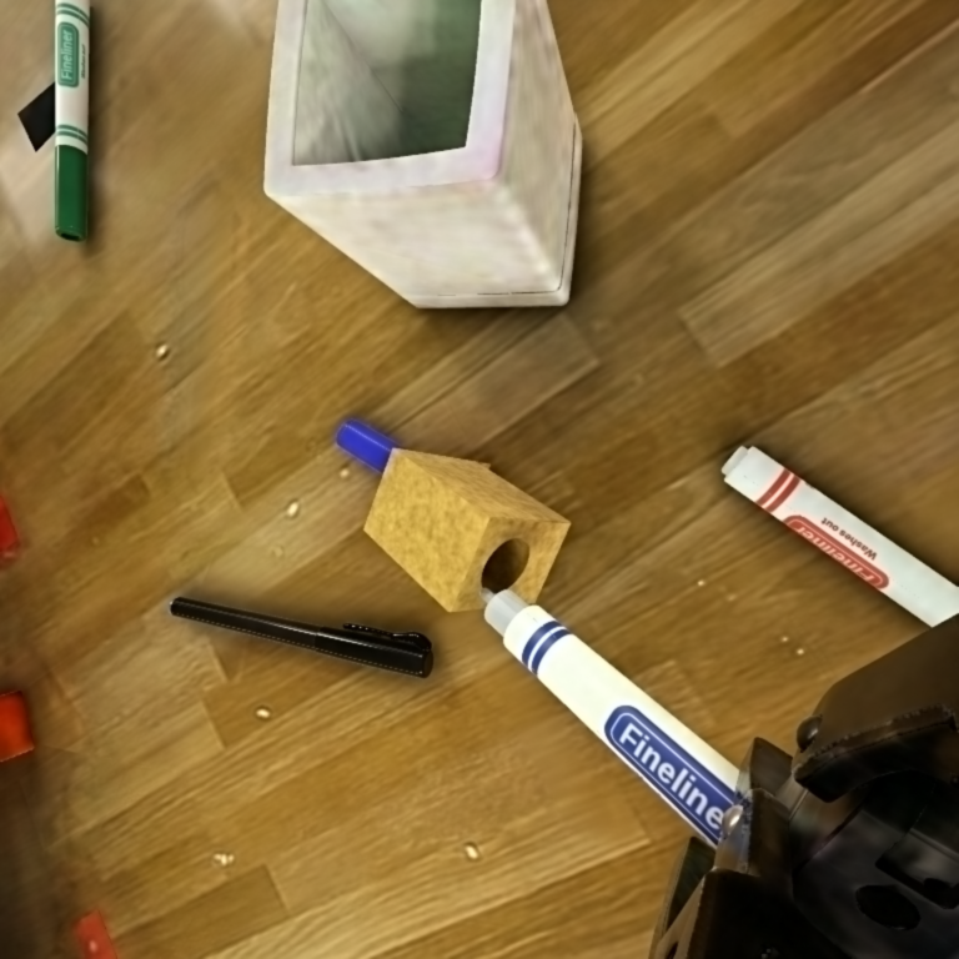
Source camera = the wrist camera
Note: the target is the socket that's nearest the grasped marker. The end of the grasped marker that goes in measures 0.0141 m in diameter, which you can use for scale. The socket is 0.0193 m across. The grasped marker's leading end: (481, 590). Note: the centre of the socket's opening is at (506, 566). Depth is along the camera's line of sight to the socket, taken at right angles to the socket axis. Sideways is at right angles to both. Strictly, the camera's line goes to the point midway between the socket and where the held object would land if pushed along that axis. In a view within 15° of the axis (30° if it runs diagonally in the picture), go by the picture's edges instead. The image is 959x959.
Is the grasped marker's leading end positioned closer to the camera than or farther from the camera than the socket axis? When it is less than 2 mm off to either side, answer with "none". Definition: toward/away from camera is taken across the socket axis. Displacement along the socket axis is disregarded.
Closer
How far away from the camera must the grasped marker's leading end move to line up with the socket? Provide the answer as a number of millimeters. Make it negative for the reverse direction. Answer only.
4.3
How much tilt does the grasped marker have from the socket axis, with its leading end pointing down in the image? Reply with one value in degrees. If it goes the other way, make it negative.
-1
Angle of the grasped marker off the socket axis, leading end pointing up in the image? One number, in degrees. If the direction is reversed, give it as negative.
1
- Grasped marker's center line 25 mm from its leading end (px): (541, 643)
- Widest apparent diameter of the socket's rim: 65 px
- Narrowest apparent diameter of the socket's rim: 36 px
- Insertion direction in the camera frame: [-0.63, -0.42, 0.65]
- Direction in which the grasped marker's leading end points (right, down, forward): [-0.62, -0.42, 0.66]
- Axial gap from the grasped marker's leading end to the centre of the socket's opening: 1.5 mm
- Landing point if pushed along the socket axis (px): (478, 587)
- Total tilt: 1°
